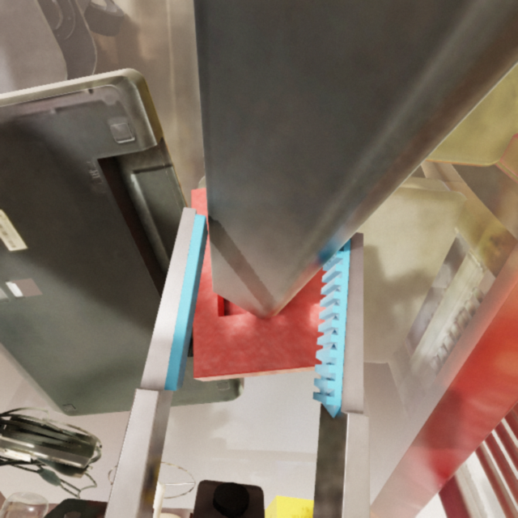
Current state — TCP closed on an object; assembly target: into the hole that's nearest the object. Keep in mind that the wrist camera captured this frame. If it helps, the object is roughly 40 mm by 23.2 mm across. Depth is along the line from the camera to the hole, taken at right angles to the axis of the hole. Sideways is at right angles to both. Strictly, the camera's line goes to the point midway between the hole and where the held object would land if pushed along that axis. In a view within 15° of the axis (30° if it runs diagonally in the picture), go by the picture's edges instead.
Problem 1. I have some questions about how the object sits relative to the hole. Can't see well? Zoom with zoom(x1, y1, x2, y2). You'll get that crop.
zoom(100, 130, 360, 390)
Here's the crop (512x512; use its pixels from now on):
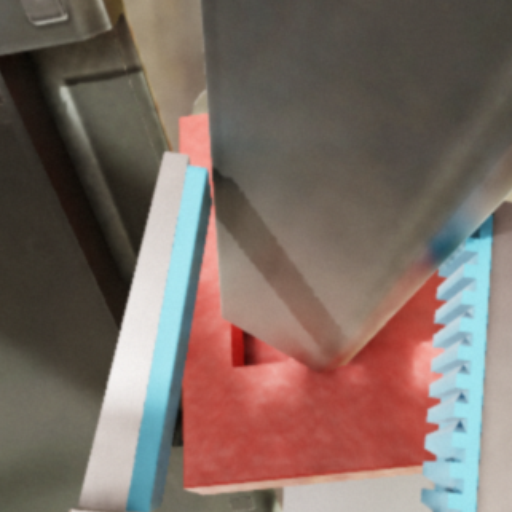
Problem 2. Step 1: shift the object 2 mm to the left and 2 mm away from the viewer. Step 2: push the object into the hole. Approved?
No. Swing the object's back end 10° to the left and 11° away from the viewer, pivoting on its leading end. Twist it 34° anticlockwise, as seen from its back end. Then make that move, and slide it straight in.
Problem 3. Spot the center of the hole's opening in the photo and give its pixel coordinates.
(293, 323)
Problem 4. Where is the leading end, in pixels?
(297, 318)
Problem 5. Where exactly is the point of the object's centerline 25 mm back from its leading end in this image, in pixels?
(304, 299)
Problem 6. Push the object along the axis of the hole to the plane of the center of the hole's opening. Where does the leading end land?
(302, 326)
